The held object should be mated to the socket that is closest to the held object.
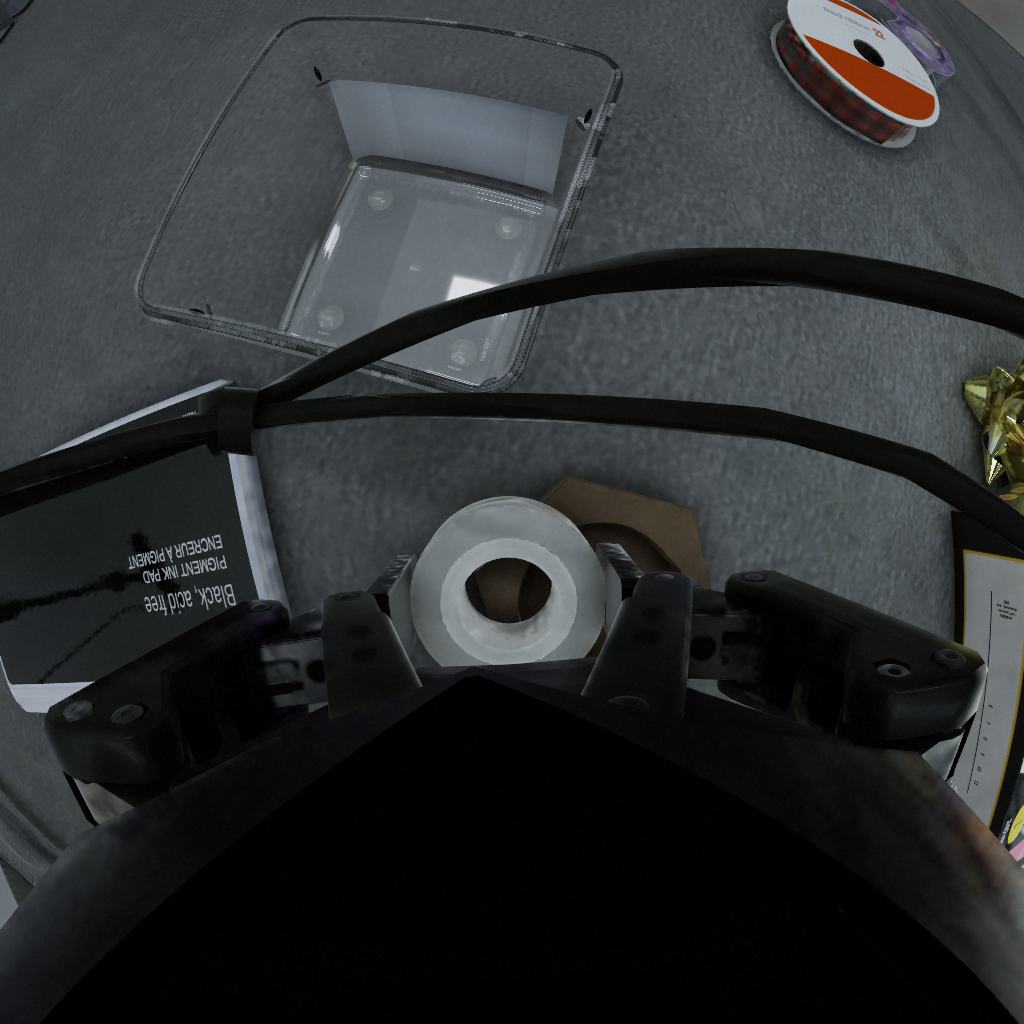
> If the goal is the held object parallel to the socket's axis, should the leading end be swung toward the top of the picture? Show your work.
Leading end at (511, 582)
10 mm back along its center line: (512, 593)
If it were straight, that would be at (512, 590)
The difference has a component of 3.2 px toward the bottom of the picture
At about 3.42 px/mm, that's 3.2 / 3.42 = 0.9 mm
Its back end leans asin(0.9 / 10) = 5° that way, so its leading end points toward the top of the picture
So: No
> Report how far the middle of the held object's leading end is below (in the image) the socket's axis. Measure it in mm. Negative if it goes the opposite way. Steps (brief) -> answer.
Leading end at (511, 582), socket at (604, 604)
Gap along the axis ≈ 8.2 mm
Pushed straight in, it lands at (511, 577)
Its miss has a component of 28.1 px toward the top of the picture
Scale that way ≈ 3.02 px/mm
Offset = 28.1 / 3.02 = 9.3 mm
So: -9.3
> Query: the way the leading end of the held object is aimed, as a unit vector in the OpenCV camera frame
[-0.01, -0.16, 0.99]
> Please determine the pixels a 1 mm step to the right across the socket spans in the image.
3.0
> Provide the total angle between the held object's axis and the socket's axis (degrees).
5°
